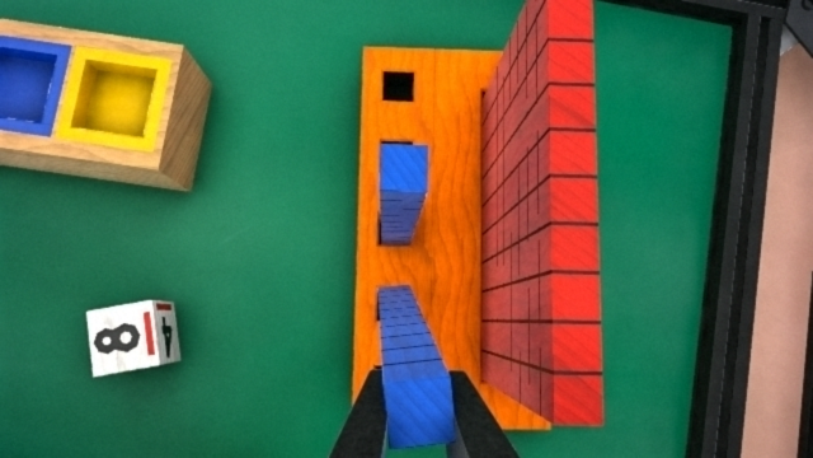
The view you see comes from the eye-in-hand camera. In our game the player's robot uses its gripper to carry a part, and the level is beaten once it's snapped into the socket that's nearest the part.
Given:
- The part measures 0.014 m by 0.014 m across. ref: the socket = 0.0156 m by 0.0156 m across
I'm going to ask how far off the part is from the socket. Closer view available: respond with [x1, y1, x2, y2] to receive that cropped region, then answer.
[320, 240, 450, 370]
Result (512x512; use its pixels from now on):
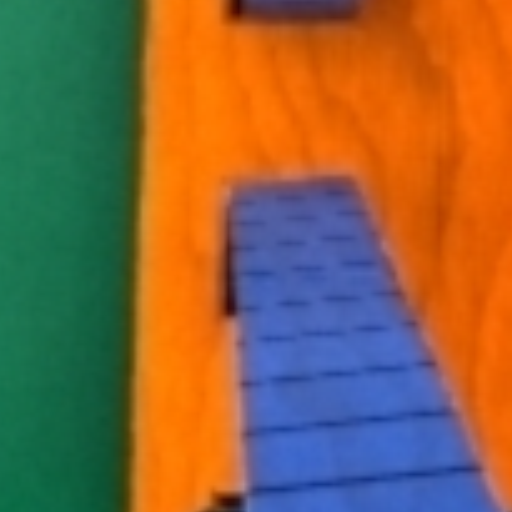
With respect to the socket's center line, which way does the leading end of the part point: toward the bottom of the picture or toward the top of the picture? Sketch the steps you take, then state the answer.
Leading end at (296, 242)
50 mm back along its center line: (316, 333)
If it were straight, that would be at (305, 226)
The difference has a component of 107.6 px toward the bottom of the picture
At about 11.28 px/mm, that's 107.6 / 11.28 = 9.5 mm
Its rear end leans asin(9.5 / 50) = 11° that way, so its leading end points toward the top of the picture
So: Up
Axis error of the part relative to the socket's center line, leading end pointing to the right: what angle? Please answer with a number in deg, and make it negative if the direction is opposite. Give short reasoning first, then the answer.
Leading end at (296, 242)
50 mm back along its center line: (316, 333)
If it were straight, that would be at (305, 226)
The difference has a component of 11.9 px to the right
At about 11.17 px/mm, that's 11.9 / 11.17 = 1.1 mm
Its rear end leans asin(1.1 / 50) = 1° that way, so its leading end points to the left
So: -1
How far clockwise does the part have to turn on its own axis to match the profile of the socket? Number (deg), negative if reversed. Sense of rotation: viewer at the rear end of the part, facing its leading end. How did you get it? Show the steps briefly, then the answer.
Across its leading end, its midline runs from (233, 248) to (359, 235)
Matched to the socket, that would run from (232, 241) to (359, 243)
So it's rolled about 7° anticlockwise
So: +7
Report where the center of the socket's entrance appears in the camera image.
(289, 252)
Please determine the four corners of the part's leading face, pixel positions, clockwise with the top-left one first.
(227, 185), (353, 172), (365, 298), (239, 311)
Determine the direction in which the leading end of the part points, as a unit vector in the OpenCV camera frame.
[-0.06, -0.04, 1.00]
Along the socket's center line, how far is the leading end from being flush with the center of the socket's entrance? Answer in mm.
Unclear from nearly end-on: roughly 5 to 35 mm. A side view would help.
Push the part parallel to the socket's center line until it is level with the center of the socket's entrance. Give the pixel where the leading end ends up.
(293, 247)
